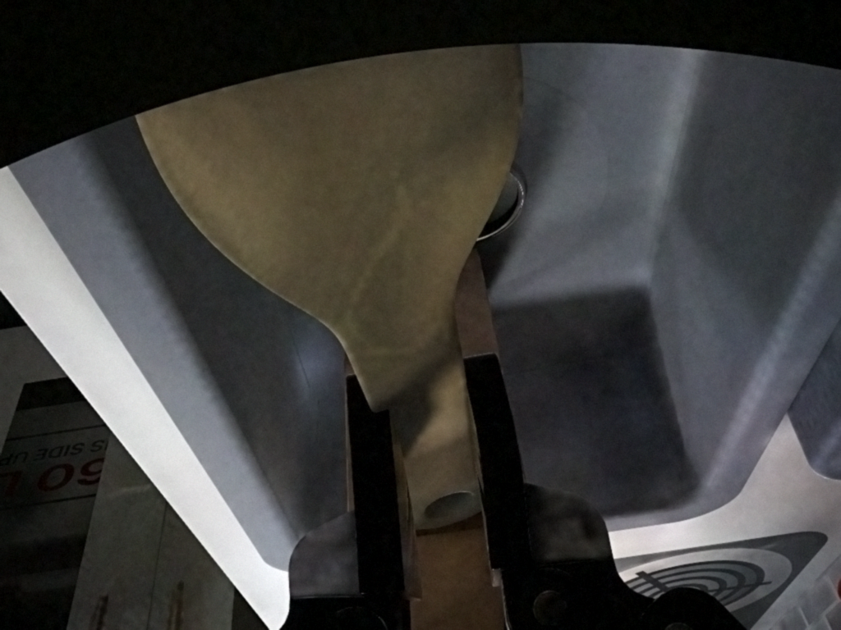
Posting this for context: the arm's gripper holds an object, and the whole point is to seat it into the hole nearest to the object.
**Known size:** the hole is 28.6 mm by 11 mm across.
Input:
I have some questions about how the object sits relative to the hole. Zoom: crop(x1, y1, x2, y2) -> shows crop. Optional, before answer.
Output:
crop(200, 170, 660, 630)
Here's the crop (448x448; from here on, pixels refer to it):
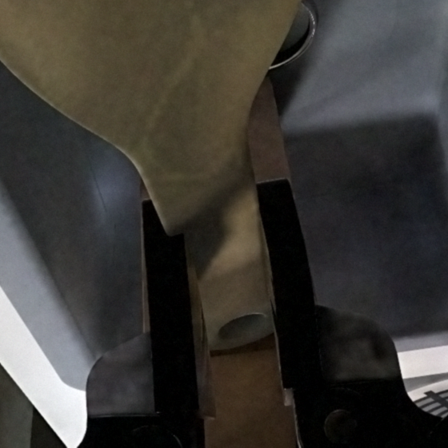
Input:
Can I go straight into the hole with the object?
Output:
No. Swing the object's rear end 2.8° to the right and 6.1° further from the camera, pivoting on its leading end. Twist it 10.5° clockwise, as seen from its rear end. Shift the object 3.6 mm to the left. Then slide it straight in.
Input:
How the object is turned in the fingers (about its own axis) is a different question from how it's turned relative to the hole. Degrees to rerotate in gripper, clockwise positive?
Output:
+9.9°
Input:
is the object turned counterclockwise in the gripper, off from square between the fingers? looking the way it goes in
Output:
yes
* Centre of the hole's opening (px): [230, 335]
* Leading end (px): [243, 327]
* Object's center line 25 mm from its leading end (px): [233, 292]
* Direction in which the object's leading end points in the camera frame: [0.12, 0.56, 0.82]
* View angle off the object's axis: 19.5°
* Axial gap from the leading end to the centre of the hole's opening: 4.0 mm
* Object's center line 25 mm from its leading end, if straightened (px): [237, 281]
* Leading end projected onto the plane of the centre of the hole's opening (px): [243, 333]
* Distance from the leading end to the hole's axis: 3.6 mm
